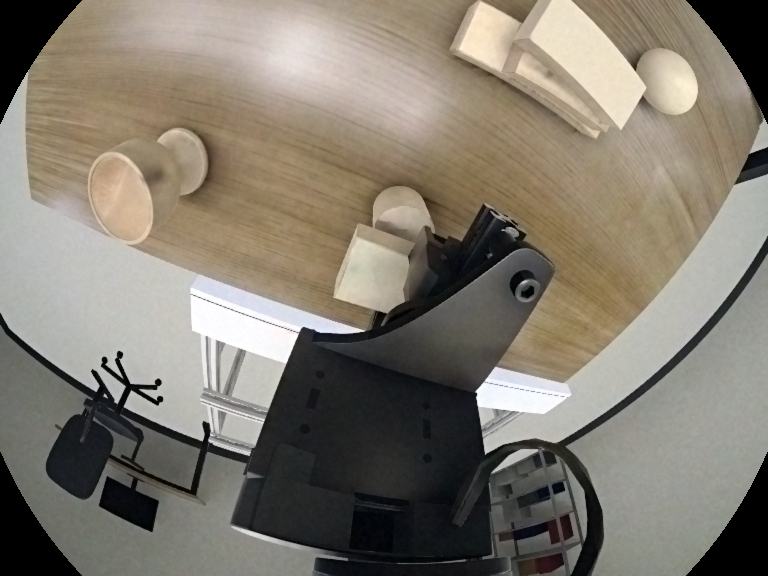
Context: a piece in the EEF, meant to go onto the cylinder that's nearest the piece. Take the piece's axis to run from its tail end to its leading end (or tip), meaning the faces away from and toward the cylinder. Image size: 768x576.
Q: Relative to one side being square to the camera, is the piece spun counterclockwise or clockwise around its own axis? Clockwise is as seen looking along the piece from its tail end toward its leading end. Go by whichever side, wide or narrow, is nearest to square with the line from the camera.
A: clockwise
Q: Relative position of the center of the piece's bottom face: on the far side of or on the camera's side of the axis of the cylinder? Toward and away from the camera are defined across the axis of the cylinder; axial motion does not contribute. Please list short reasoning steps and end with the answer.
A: Leading end at [410, 273], cylinder at [404, 234]
Gap along the axis ≈ 14.2 mm
Pushed straight on, it lands at [407, 256]
Its miss has a component of 22.1 px away from the camera
Scale that way ≈ 1.76 px/mm
Offset = 22.1 / 1.76 = 12.6 mm
Final answer: far side
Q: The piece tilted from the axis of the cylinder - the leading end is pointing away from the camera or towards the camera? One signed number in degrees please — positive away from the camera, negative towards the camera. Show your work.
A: If it were straight, the piece would be seen about 37° from end-on
It's seen about 34° from end-on
Its tail end leans 37 - 34 = 3° towards the camera, so its leading end points away from the camera
Final answer: 3
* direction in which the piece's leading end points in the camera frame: [-0.02, -0.59, 0.81]
